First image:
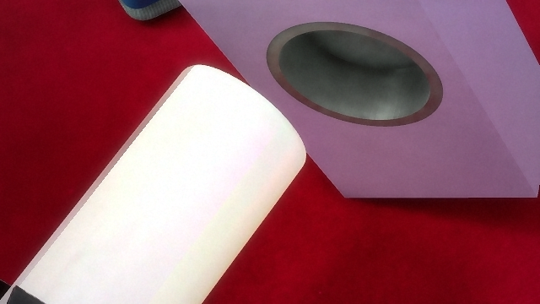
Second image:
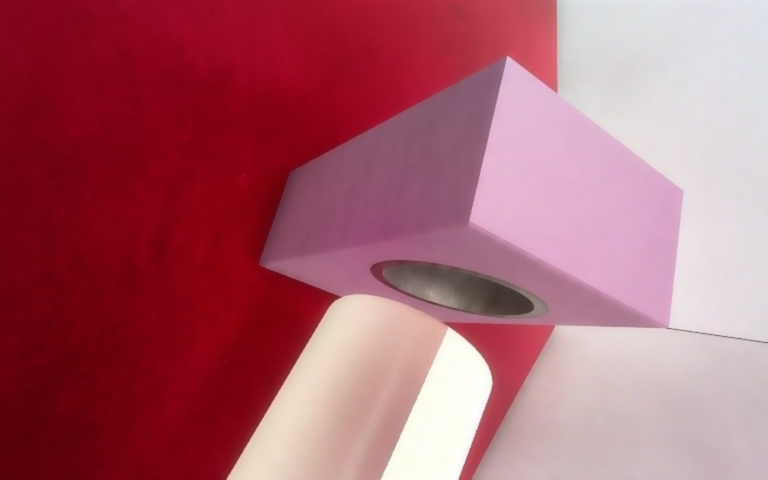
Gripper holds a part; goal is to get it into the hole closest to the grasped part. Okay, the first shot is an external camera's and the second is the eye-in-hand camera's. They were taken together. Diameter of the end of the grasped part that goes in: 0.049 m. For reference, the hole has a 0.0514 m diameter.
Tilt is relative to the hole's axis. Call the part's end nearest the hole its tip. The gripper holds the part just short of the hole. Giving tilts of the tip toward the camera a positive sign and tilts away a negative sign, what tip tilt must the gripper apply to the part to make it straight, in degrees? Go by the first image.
-6°

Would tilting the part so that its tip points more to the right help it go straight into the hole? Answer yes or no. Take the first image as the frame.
no

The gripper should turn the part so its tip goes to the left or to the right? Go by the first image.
So the tip goes to the left.
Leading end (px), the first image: (245, 115)
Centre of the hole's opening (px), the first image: (353, 77)
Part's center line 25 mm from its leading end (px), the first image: (200, 174)
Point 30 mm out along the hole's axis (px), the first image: (331, 154)
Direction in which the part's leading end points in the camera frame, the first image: [0.56, -0.75, 0.34]
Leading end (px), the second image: (409, 346)
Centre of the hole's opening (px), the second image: (456, 292)
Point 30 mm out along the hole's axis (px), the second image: (435, 381)
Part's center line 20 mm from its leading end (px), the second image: (377, 413)
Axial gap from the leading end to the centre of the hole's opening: 24.6 mm
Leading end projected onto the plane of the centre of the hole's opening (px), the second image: (430, 262)
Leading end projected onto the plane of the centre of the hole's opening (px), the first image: (266, 52)
